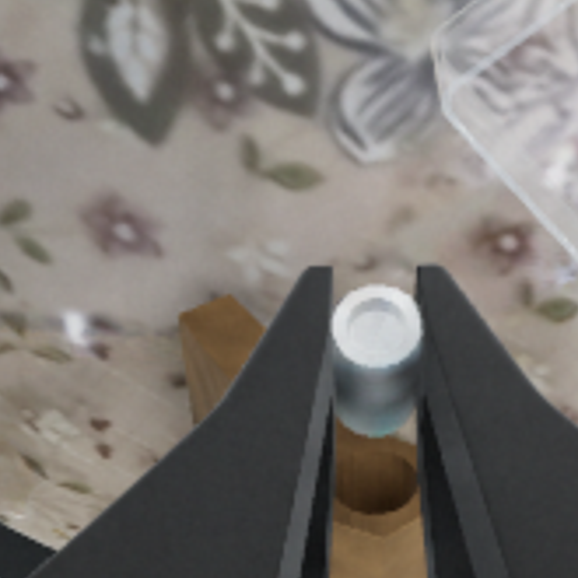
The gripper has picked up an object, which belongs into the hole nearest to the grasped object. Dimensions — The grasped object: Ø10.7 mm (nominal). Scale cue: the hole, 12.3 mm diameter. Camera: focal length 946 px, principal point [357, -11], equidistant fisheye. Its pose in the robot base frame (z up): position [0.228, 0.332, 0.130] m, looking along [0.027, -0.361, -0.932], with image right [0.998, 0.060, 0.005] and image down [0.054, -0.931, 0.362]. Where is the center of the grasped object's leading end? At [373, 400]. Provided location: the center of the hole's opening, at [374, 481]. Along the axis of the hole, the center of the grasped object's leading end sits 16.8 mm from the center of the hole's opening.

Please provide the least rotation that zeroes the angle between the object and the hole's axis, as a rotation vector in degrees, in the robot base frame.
[-28, -2, -1]
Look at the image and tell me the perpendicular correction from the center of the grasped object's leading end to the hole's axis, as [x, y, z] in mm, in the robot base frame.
[0.3, 0.0, 0.3]
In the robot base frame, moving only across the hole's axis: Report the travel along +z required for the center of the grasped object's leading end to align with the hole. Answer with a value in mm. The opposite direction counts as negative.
0.3
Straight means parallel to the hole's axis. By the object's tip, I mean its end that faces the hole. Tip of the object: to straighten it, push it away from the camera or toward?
Toward
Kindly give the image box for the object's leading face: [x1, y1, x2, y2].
[332, 362, 415, 439]
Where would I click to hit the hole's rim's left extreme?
[329, 479]
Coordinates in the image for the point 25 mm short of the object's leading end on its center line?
[376, 336]
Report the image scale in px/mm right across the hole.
7.1
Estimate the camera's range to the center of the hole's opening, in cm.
13.9 cm
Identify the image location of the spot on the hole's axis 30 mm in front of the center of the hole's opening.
[378, 328]
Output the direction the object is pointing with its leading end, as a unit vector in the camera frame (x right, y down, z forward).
[0.01, 0.66, 0.75]
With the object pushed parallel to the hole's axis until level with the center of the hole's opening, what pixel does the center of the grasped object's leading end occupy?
[372, 479]
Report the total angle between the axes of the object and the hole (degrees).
28 deg
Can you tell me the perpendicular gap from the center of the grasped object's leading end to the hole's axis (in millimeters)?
0.4 mm
